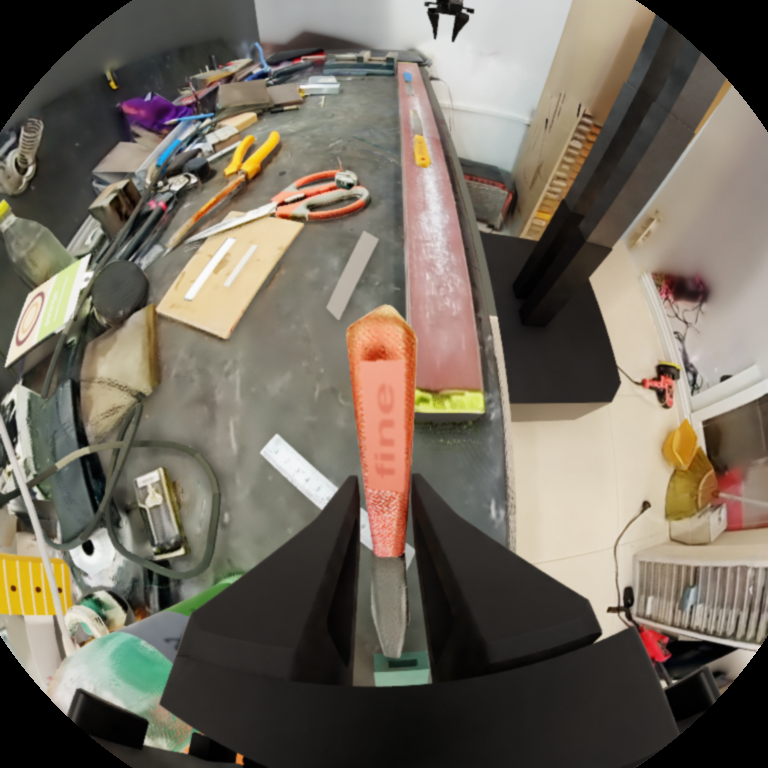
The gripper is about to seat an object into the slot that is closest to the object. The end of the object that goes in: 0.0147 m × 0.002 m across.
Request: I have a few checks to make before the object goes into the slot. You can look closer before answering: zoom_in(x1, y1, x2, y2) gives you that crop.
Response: zoom_in(340, 590, 440, 690)
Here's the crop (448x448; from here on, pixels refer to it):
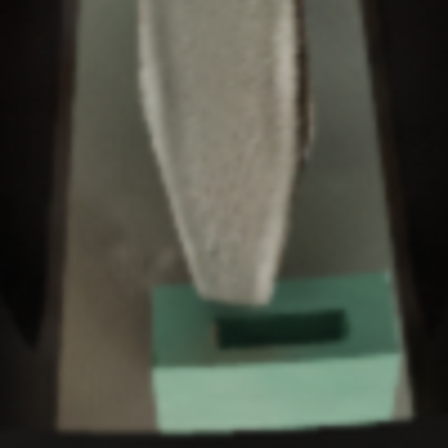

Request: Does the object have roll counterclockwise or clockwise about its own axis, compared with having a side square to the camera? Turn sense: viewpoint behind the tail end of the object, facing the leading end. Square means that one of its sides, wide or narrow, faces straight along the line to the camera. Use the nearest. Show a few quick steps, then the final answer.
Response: Across its leading end, its midline runs from (198, 294) to (268, 304)
Square to the camera, that would run from (198, 300) to (269, 298)
So it's rolled about 11° clockwise
=> clockwise

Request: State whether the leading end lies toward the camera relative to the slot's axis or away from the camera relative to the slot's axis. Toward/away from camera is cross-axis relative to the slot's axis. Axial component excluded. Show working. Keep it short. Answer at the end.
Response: Leading end at (233, 299), slot at (280, 330)
Gap along the axis ≈ 4.0 mm
Pushed straight in, it lands at (233, 312)
Its miss has a component of 17.9 px away from the camera
Scale that way ≈ 5.87 px/mm
Offset = 17.9 / 5.87 = 3.0 mm
=> away

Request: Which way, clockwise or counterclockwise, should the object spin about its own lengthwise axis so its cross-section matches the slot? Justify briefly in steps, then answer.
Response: Across its leading end, its midline runs from (198, 294) to (268, 304)
Matched to the slot, that would run from (198, 300) to (269, 297)
So it's rolled about 13° clockwise
=> counterclockwise

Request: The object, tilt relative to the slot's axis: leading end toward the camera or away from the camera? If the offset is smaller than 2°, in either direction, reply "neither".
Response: away

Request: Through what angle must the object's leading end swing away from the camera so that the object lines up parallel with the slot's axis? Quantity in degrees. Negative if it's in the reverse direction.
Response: -4
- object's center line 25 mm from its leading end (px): (231, 215)
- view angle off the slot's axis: 28°
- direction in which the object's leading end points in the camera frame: [0.03, 0.97, 0.25]
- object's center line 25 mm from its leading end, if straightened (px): (231, 205)
